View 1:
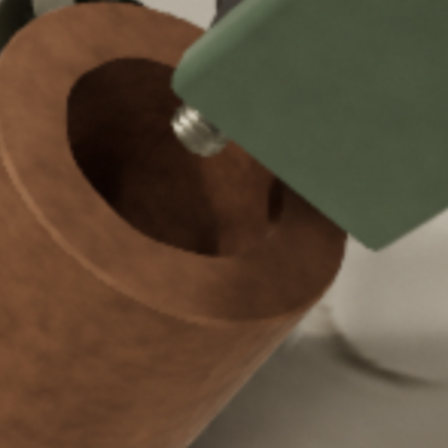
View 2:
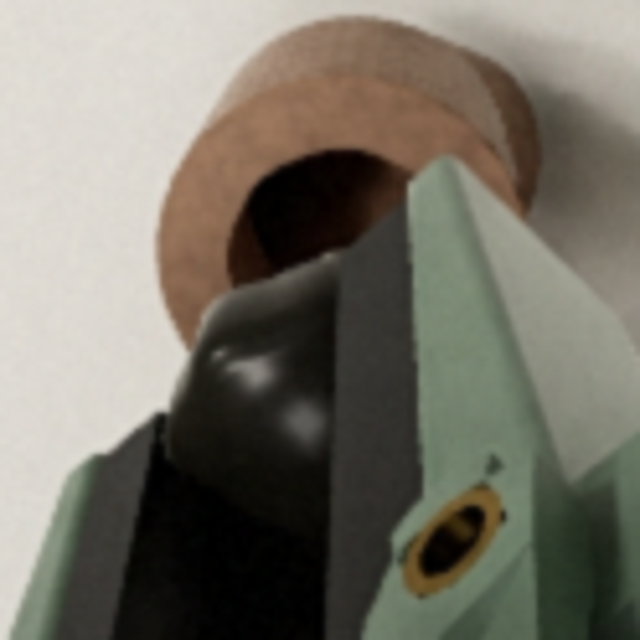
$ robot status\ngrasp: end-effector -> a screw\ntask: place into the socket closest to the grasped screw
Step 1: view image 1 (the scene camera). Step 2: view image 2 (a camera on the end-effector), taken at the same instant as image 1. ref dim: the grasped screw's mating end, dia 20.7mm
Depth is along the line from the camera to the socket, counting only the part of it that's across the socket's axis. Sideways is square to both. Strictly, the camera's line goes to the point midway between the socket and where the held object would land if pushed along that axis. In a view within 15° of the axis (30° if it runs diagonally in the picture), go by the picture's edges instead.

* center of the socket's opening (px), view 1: [175, 154]
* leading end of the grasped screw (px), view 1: [198, 129]
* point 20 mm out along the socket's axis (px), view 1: [279, 21]
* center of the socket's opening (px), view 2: [342, 261]
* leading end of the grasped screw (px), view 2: [343, 275]
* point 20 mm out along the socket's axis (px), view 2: [332, 328]
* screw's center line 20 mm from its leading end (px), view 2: [333, 375]
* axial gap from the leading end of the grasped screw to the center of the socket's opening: 4 mm
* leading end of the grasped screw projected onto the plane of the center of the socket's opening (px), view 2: [344, 262]
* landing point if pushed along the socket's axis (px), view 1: [178, 155]
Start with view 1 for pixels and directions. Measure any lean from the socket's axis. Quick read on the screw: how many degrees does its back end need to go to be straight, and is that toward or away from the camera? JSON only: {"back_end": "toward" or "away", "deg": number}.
{"back_end": "away", "deg": 5}
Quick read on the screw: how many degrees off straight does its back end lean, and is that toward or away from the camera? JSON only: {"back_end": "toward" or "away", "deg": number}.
{"back_end": "toward", "deg": 5}
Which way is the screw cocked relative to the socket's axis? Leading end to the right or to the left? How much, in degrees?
7° left
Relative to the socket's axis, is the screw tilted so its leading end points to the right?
no
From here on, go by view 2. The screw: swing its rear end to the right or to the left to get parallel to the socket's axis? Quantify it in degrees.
1° left
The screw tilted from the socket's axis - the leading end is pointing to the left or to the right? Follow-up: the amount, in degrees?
1° left
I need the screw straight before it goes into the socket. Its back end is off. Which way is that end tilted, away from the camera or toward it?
Away from the camera.
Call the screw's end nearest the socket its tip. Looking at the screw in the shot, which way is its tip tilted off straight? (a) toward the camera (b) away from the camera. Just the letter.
a
